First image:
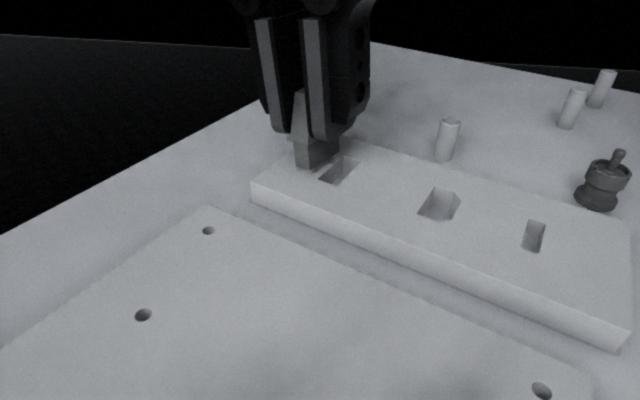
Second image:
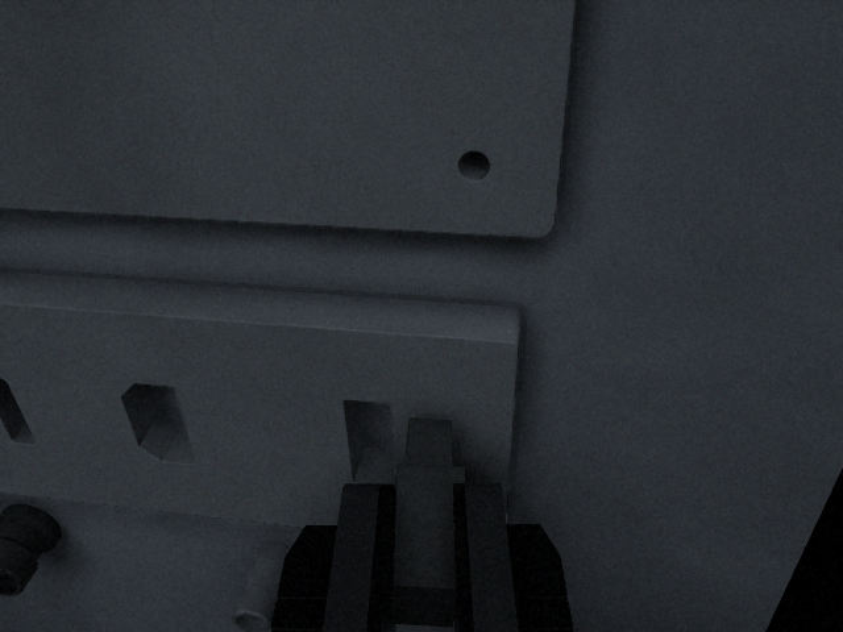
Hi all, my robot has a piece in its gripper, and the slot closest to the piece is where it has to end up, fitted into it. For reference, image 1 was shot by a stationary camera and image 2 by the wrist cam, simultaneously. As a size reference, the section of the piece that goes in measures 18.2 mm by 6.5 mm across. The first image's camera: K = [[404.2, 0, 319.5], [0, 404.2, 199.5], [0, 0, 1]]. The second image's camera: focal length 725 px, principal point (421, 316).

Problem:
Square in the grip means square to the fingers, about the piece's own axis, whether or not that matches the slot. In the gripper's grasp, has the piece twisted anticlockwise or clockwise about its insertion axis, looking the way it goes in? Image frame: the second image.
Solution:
Clockwise
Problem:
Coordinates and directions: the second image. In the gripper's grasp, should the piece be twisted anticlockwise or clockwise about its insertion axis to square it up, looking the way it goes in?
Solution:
Anticlockwise
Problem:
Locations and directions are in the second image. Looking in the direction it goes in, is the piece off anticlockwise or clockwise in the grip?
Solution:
clockwise
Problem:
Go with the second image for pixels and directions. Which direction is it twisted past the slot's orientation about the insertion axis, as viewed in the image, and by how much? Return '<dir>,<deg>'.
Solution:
clockwise,7
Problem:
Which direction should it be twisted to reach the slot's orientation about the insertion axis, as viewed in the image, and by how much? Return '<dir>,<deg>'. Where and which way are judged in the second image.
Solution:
counterclockwise,7
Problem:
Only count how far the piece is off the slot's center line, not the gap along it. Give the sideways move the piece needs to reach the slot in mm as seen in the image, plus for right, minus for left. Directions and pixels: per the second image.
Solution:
-9.0 mm
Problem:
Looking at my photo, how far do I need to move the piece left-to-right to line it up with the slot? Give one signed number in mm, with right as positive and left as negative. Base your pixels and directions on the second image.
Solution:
-9.0 mm
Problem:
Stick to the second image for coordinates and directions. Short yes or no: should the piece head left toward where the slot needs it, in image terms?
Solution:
Yes
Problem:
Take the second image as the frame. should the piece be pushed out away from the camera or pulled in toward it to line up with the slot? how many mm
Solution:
pushed out away from the camera, 2.1 mm
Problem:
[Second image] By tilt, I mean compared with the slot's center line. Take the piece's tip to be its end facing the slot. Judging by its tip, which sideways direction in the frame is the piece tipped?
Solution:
Left
